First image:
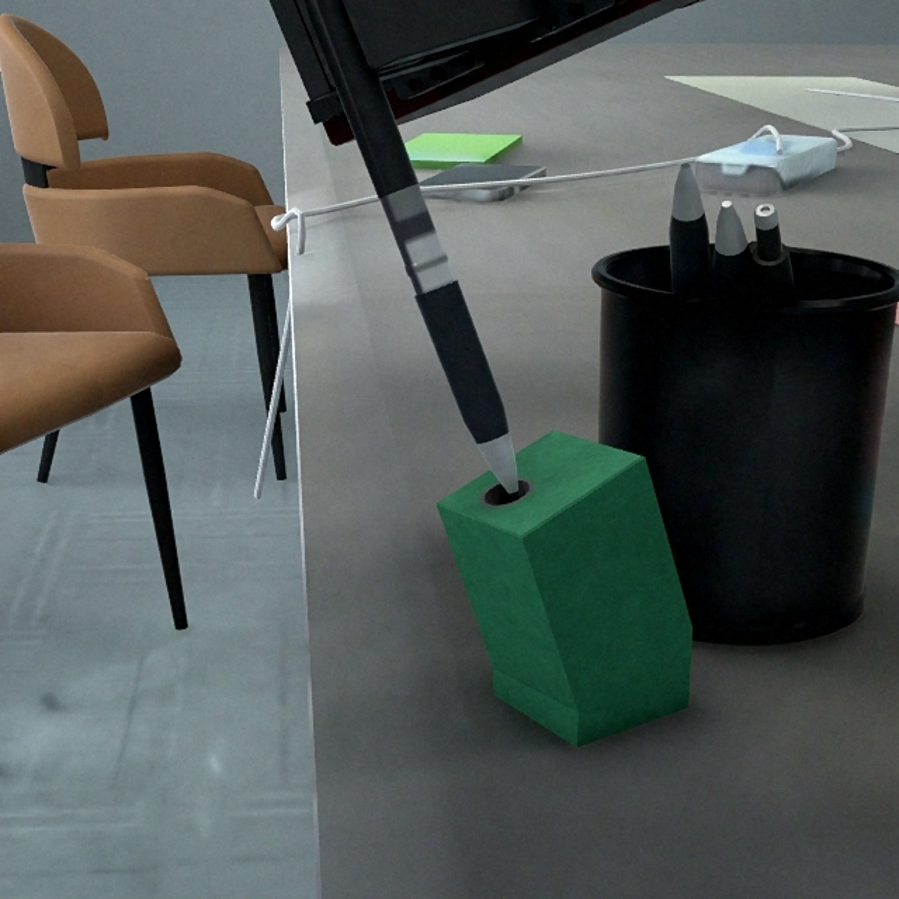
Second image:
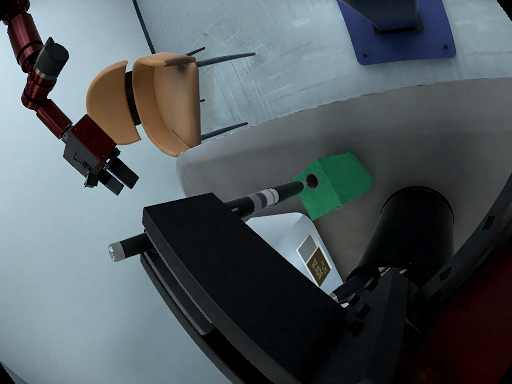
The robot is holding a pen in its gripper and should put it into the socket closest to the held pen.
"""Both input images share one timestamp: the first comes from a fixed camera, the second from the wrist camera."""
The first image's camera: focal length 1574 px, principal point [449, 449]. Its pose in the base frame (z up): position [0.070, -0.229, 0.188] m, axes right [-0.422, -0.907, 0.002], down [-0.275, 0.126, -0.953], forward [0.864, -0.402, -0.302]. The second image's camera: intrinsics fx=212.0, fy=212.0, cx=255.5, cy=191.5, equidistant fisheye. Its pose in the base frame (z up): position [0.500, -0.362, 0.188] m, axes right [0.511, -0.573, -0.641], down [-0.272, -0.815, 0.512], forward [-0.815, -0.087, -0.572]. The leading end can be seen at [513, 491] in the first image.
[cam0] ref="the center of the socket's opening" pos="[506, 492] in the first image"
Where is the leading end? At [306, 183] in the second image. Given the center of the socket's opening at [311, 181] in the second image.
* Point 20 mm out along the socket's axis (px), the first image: [483, 421]
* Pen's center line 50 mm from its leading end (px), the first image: [438, 296]
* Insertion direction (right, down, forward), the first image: [0.29, 0.86, 0.42]
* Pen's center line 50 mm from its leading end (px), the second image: [273, 195]
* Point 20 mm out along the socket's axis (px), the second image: [295, 186]
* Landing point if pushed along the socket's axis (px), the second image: [307, 183]
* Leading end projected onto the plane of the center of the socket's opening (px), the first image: [515, 498]
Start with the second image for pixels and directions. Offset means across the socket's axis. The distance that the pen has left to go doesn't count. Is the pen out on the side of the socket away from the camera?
Yes
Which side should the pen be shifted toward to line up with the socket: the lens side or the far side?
the lens side
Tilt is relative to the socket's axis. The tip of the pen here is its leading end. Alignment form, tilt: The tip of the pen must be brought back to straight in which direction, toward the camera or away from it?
The tip must be brought back 17.1° toward the camera.
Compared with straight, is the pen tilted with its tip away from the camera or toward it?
It's tilted with its tip away from the camera.
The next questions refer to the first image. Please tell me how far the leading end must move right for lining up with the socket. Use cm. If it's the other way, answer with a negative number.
-0.16
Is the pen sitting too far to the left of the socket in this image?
No
